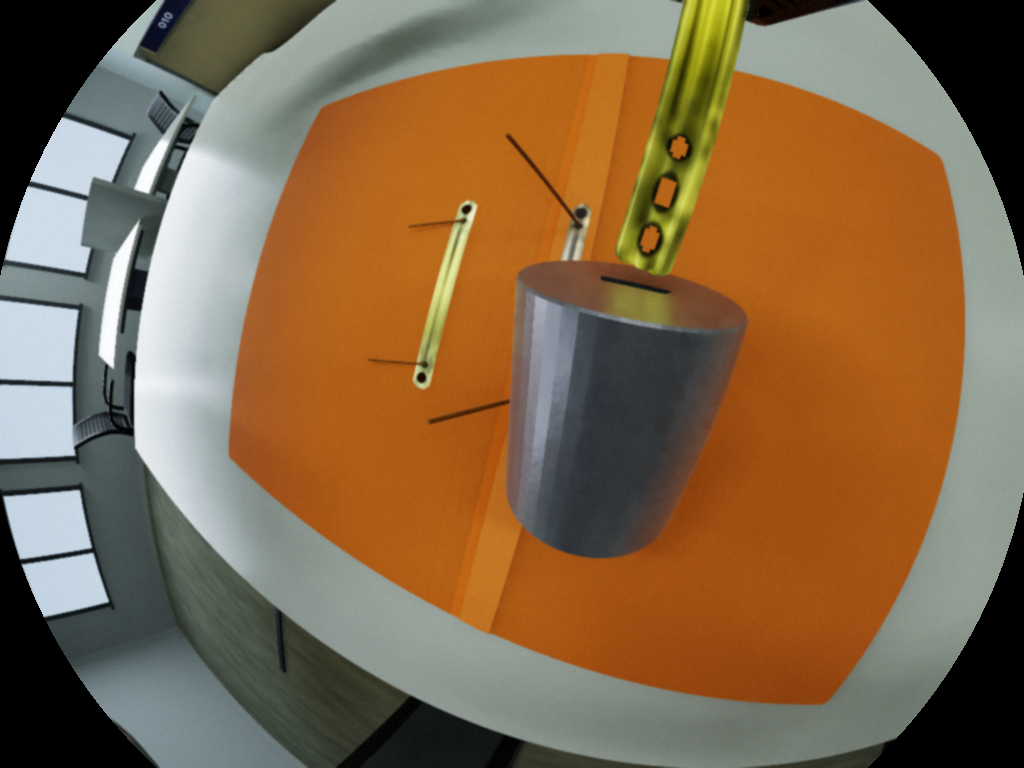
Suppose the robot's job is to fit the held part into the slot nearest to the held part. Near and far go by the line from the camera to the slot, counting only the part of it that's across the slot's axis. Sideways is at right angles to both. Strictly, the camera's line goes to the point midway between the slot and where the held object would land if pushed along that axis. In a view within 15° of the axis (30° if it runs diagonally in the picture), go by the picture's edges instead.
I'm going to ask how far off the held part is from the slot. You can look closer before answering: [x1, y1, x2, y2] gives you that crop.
[470, 50, 780, 360]
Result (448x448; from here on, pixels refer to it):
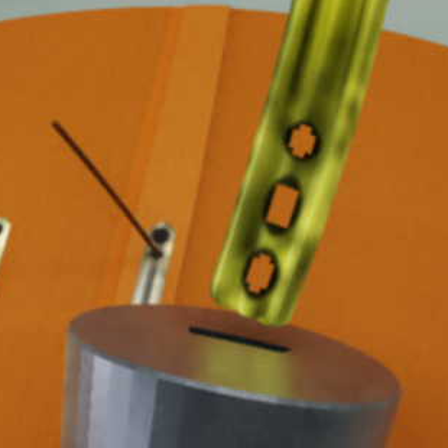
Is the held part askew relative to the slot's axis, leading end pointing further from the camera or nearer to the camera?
Further
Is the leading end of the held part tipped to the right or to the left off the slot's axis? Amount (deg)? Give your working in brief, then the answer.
Leading end at (244, 315)
50 mm back along its center line: (335, 16)
If it were straight, that would be at (271, 5)
The difference has a component of 64.2 px to the right
At about 6.91 px/mm, that's 64.2 / 6.91 = 9.3 mm
Its rear end leans asin(9.3 / 50) = 11° that way, so its leading end points to the left
Answer: 11° left
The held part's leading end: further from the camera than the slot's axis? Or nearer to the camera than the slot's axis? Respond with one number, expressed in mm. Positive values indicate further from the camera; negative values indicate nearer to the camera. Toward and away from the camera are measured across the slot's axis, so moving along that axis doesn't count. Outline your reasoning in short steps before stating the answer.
Leading end at (244, 315), slot at (238, 339)
Gap along the axis ≈ 3.5 mm
Pushed straight in, it lands at (241, 337)
Its miss has a component of 2.8 px further from the camera
Scale that way ≈ 1.33 px/mm
Offset = 2.8 / 1.33 = 2.1 mm
Answer: 2.1
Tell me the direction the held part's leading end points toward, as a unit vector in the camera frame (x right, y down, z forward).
[-0.21, 0.79, 0.57]
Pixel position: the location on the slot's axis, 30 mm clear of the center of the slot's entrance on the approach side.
(262, 142)
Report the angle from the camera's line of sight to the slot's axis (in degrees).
78
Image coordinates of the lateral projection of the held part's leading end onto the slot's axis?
(241, 317)
